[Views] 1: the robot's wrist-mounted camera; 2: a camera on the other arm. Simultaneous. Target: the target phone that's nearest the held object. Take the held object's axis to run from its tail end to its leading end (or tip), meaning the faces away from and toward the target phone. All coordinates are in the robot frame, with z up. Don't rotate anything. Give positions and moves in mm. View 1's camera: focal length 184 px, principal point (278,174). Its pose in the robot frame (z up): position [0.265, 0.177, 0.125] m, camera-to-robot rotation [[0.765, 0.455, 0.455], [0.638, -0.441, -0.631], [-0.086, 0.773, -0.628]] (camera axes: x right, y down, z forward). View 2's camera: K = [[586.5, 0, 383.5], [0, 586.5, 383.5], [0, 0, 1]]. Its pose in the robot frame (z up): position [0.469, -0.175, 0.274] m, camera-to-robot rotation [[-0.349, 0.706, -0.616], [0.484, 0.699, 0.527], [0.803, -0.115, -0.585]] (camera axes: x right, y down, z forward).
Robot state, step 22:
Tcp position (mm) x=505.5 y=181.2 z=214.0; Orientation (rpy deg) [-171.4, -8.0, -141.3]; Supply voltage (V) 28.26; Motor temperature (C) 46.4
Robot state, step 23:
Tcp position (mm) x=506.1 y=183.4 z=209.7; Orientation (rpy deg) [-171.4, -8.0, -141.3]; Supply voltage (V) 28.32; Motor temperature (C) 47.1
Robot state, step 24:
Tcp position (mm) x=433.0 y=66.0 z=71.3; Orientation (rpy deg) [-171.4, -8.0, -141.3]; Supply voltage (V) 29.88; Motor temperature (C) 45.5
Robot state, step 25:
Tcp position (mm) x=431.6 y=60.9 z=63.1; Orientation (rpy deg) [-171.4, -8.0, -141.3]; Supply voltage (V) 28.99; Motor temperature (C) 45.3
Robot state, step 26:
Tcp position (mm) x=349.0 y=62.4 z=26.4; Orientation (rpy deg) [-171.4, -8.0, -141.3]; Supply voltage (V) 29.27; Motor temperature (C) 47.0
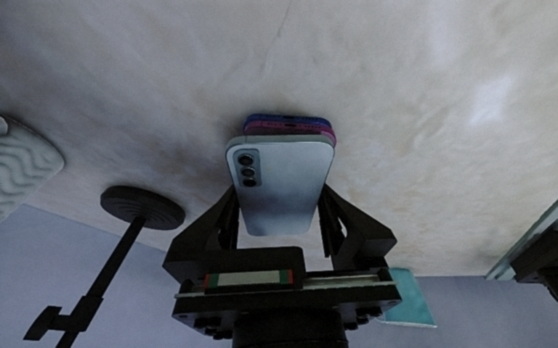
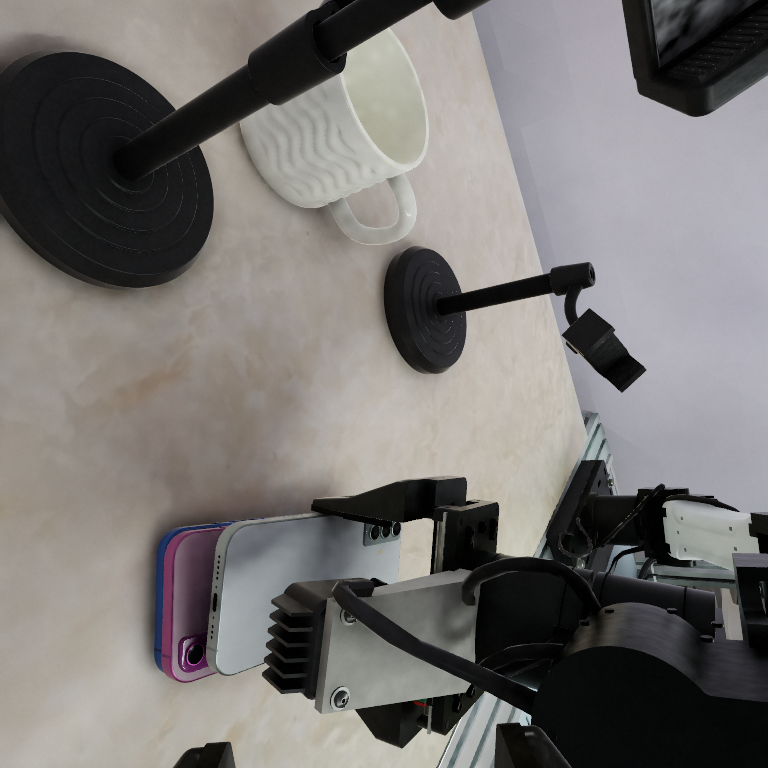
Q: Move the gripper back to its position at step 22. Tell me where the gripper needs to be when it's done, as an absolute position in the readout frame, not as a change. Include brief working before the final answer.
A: Now at x=349.0 y=62.4 z=26.4
Move by x=156.5 y=118.8 z=187.6
x: 349.0 + 156.5 = 505.5
y: 62.4 + 118.8 = 181.2
z: 26.4 + 187.6 = 214.0
Answer: x=505.5 y=181.2 z=214.0
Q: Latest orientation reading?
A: [-171.4, -8.0, -141.3]
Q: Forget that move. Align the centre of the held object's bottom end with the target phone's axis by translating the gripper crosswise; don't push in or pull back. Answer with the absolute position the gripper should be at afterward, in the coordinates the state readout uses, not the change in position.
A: x=358.1 y=59.7 z=26.4
